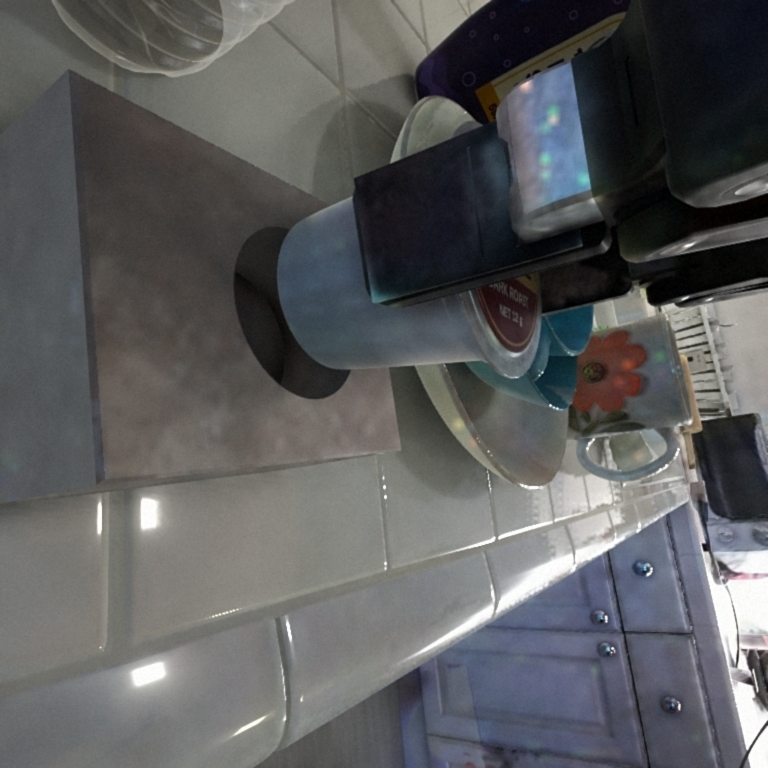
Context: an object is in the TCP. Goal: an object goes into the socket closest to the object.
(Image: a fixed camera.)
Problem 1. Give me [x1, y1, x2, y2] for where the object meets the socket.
[150, 140, 500, 490]
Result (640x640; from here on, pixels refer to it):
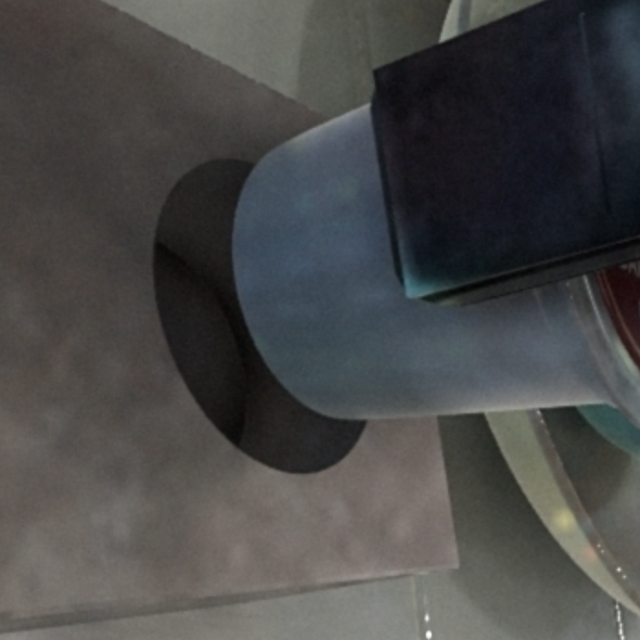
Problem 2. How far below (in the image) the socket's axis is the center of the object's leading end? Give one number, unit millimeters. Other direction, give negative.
-1.9
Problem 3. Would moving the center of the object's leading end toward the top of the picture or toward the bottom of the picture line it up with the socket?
Down
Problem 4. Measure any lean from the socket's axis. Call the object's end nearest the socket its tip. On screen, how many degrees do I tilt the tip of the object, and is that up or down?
5°, down
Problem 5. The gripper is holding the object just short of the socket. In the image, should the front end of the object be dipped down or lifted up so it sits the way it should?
down
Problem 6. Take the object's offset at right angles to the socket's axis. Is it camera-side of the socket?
No.
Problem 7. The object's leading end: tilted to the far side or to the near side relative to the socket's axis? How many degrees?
3° to the far side
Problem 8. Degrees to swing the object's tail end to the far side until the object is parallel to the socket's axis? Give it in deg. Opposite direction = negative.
+3
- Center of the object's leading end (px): (325, 283)
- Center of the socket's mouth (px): (278, 316)
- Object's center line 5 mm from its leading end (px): (354, 276)
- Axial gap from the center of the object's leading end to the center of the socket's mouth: 2.1 mm
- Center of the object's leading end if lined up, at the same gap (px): (290, 311)
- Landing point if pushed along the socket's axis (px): (313, 288)
